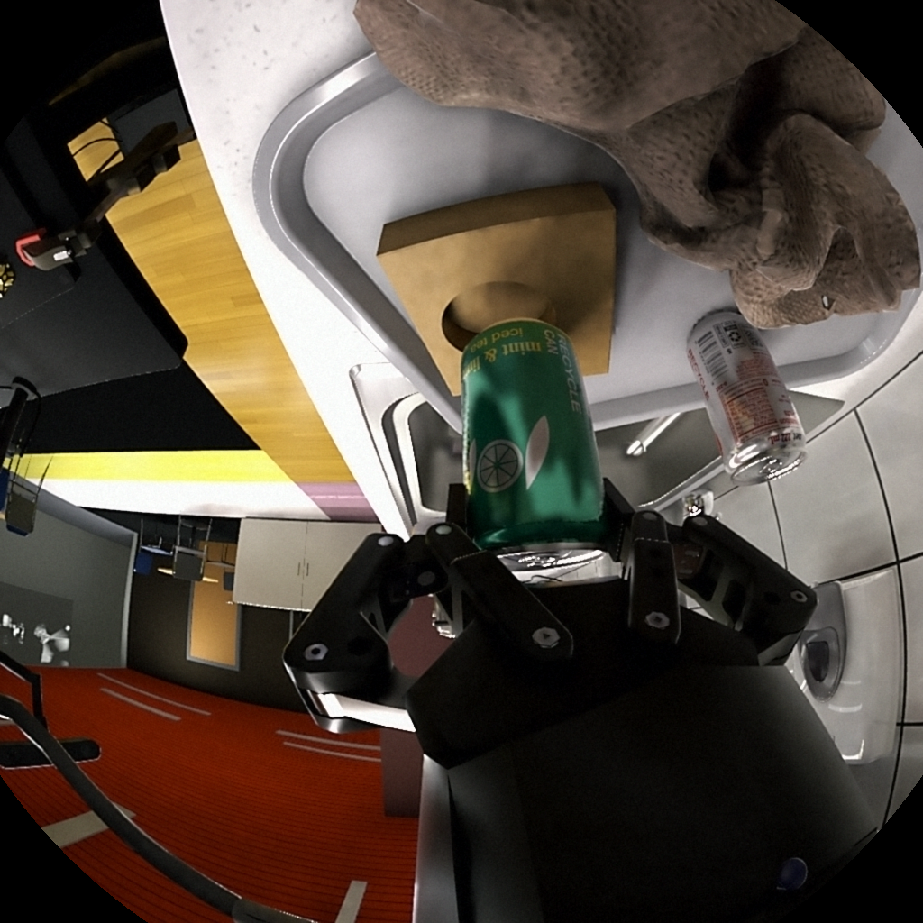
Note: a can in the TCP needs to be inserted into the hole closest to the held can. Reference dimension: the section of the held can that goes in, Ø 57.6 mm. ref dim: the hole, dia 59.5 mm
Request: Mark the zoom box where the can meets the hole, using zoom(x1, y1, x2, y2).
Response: zoom(290, 220, 710, 640)
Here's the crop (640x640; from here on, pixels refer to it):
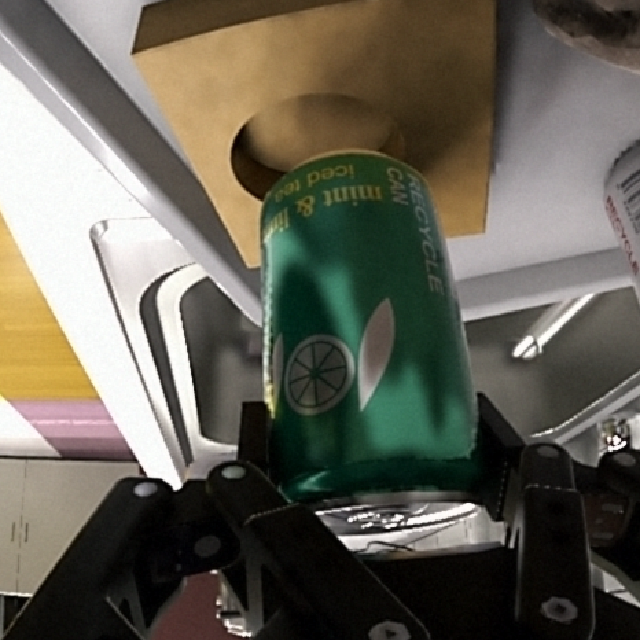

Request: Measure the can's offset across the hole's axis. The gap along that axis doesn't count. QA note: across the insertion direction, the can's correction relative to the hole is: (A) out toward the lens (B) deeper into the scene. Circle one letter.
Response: A

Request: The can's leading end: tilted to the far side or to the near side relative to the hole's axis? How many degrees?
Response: 0°

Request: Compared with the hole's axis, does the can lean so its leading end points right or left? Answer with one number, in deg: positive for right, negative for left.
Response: 0

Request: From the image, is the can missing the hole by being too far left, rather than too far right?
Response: No

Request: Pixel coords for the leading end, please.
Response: [345, 196]

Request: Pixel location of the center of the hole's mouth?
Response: [318, 159]

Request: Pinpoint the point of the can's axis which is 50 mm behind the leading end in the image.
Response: [362, 330]

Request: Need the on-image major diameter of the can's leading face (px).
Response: 142 px

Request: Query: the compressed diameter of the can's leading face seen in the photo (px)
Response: 90 px

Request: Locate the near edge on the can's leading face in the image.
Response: [340, 147]

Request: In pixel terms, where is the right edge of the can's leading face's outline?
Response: [415, 189]

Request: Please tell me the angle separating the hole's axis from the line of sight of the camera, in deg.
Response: 46°

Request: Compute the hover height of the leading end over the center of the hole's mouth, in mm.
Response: 14.2 mm

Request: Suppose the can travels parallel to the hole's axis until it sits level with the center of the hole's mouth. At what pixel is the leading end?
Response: [341, 165]
